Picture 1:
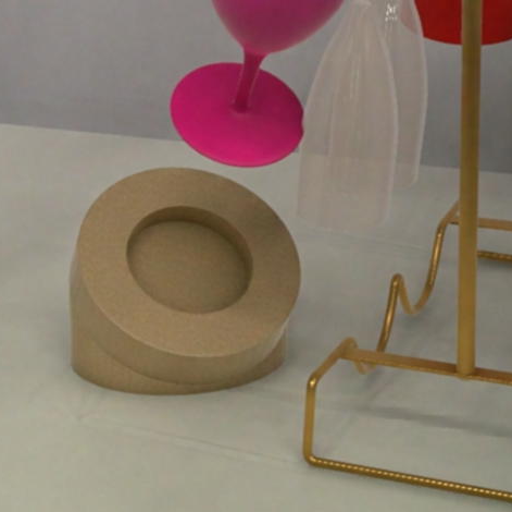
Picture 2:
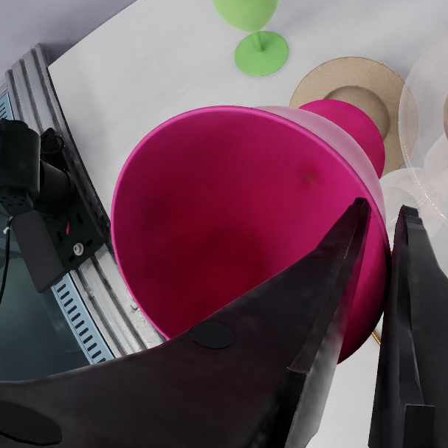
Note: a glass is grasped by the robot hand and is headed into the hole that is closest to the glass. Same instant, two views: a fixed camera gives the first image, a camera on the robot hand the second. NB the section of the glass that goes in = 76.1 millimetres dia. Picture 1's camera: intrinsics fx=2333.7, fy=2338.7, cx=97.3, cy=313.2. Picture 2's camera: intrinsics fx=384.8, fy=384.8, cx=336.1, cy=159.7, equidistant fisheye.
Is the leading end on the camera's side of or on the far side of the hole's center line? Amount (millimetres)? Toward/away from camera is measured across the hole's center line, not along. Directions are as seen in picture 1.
camera's side, 1 mm
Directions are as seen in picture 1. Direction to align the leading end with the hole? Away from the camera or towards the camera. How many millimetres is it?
away, 1 mm
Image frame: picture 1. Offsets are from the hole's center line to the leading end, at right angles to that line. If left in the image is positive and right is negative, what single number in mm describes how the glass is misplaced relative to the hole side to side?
+2 mm
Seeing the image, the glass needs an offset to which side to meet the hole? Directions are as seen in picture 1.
The right
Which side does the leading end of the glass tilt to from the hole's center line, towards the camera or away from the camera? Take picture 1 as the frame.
towards
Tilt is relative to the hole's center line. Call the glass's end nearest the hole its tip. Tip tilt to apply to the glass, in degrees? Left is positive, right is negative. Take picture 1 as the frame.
+3.0°
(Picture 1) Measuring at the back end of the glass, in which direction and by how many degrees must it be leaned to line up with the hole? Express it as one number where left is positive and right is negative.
-3.0°
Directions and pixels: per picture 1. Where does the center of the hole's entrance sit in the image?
(190, 259)
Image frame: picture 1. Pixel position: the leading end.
(237, 115)
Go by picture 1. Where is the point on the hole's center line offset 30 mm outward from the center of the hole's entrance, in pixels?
(200, 230)
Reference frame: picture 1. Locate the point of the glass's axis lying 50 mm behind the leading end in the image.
(254, 53)
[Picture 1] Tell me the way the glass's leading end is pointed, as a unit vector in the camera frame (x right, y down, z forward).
[-0.13, 0.59, 0.79]
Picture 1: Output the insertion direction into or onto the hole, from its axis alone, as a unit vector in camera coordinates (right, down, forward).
[-0.17, 0.54, 0.83]
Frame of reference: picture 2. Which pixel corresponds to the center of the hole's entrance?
(351, 123)
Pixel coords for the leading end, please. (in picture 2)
(328, 156)
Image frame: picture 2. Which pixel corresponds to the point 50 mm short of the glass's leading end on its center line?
(313, 171)
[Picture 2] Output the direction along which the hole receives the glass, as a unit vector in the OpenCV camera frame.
[0.14, -0.25, 0.96]
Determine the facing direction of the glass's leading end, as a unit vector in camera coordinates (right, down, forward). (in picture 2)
[0.14, -0.18, 0.97]
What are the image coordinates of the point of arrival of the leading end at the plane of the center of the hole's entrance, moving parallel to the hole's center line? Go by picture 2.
(349, 122)
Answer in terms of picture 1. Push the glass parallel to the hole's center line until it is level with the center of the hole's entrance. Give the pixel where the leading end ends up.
(186, 259)
